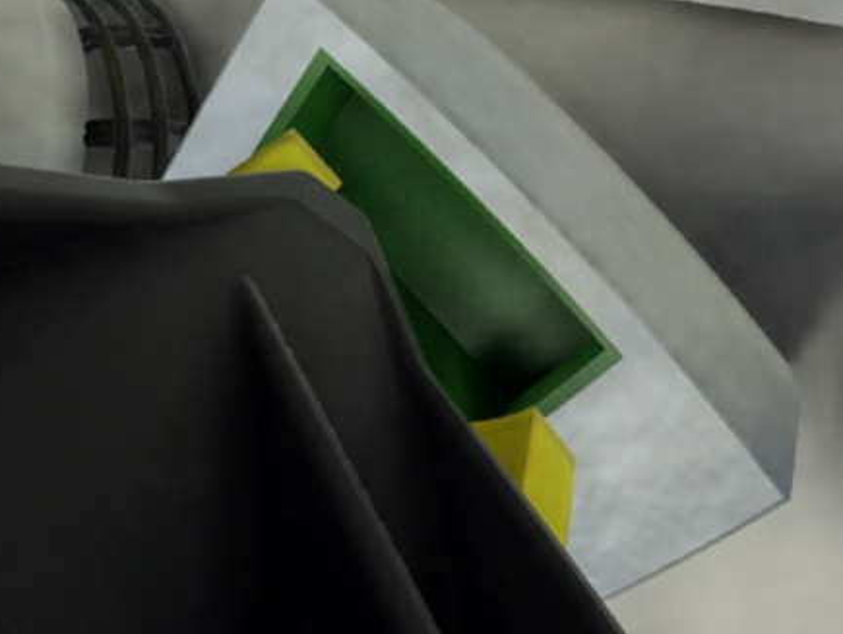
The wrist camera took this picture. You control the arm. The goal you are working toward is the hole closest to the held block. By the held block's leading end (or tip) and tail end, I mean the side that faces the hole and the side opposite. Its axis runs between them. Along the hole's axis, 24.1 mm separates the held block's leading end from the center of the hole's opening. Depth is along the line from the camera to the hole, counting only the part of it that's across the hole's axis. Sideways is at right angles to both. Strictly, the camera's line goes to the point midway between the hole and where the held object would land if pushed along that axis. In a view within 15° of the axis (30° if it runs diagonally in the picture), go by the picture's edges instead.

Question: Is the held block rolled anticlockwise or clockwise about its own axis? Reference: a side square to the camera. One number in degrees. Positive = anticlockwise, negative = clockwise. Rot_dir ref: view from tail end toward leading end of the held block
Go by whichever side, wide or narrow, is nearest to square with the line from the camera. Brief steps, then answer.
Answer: Across its leading end, its midline runs from (225, 196) to (494, 499)
Square to the camera, that would run from (189, 251) to (544, 457)
So it's rolled about 21° clockwise
Answer: -21

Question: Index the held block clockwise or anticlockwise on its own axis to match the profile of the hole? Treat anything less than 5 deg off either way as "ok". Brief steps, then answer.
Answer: Across its leading end, its midline runs from (225, 196) to (494, 499)
Matched to the hole, that would run from (207, 216) to (516, 485)
So it's rolled about 8° clockwise
Answer: Anticlockwise

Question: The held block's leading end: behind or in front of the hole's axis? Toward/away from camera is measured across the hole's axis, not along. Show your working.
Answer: Leading end at (367, 354), hole at (407, 264)
Gap along the axis ≈ 24.1 mm
Pushed straight in, it lands at (438, 295)
Its miss has a component of 5.9 px toward the viewer
Scale that way ≈ 4.89 px/mm
Offset = 5.9 / 4.89 = 1.2 mm
Answer: In front

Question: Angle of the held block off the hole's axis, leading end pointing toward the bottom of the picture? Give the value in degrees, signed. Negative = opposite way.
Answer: -10

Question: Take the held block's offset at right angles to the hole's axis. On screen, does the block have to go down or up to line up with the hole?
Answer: Up

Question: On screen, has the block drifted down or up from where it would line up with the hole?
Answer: Down

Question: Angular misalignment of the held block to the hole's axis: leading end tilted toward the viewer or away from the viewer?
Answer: Away

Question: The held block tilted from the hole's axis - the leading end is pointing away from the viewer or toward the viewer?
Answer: Away
